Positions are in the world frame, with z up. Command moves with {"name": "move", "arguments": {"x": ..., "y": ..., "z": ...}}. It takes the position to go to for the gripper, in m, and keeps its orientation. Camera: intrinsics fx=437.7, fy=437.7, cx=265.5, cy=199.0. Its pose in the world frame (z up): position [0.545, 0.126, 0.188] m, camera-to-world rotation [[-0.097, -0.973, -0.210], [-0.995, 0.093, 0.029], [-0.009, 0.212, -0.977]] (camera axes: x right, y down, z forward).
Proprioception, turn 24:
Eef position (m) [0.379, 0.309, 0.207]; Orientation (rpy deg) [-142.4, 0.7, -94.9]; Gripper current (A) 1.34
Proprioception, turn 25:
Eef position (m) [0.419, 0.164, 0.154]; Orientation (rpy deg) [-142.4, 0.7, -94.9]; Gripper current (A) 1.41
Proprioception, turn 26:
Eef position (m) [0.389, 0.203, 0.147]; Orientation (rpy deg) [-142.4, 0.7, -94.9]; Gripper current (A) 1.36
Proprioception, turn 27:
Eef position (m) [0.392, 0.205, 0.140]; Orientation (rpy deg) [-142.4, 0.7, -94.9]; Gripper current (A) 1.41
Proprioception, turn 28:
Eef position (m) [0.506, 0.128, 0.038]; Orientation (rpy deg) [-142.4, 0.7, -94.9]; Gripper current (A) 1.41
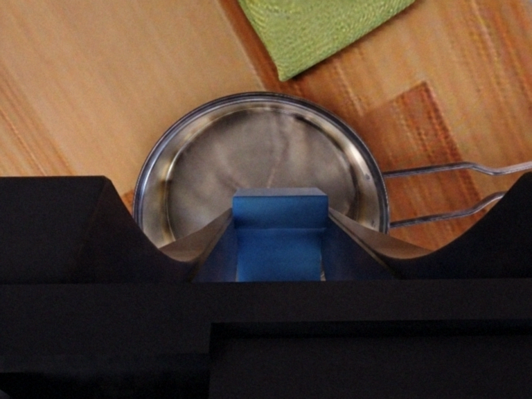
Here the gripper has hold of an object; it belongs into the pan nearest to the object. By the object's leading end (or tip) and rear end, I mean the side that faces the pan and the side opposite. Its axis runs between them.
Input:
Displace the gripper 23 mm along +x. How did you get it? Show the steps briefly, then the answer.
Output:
Now at [0.506, 0.128, 0.038]
Move by [0.023, 0.000, 0.000]
x: 0.506 + 0.023 = 0.529
y: 0.128 + 0.000 = 0.128
z: 0.038 + 0.000 = 0.038
Answer: {"name": "move", "arguments": {"x": 0.529, "y": 0.128, "z": 0.038}}
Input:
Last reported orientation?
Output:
[-142.4, 0.7, -94.9]
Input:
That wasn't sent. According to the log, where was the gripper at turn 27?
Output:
[0.392, 0.205, 0.140]
